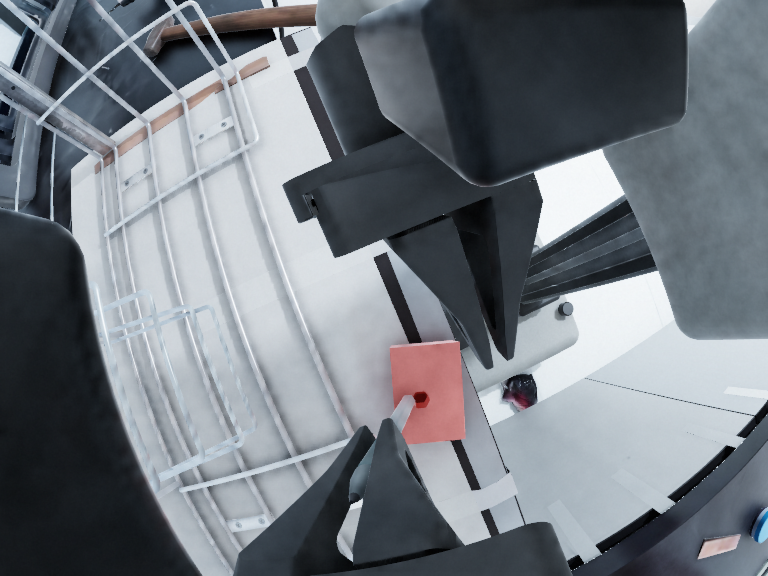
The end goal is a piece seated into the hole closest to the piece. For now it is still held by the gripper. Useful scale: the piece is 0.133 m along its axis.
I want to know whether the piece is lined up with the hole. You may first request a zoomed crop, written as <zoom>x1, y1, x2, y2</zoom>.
<zoom>360, 370, 460, 470</zoom>
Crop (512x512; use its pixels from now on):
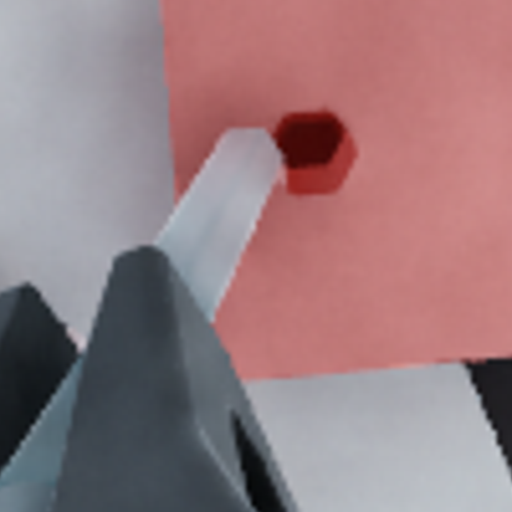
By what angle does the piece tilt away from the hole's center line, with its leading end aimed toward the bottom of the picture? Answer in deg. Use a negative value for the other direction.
-1
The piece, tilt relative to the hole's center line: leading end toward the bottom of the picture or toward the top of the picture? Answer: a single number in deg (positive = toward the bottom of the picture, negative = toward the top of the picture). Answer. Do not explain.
-1
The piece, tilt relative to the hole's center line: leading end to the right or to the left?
Right
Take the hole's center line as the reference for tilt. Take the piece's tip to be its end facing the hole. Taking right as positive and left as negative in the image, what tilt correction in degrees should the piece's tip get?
-7°
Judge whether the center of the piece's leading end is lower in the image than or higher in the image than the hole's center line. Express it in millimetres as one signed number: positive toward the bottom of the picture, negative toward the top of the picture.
0
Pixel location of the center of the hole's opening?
x=311, y=153
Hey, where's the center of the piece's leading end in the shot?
x=247, y=159
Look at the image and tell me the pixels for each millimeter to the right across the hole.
8.0
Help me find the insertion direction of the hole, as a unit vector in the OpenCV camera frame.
[0.05, 0.12, 0.99]
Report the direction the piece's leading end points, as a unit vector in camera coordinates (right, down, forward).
[0.18, 0.10, 0.98]
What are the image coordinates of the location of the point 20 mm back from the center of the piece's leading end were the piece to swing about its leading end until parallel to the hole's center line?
x=250, y=194
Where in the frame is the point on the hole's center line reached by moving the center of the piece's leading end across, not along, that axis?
x=313, y=160
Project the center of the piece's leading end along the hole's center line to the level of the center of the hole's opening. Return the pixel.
x=247, y=151
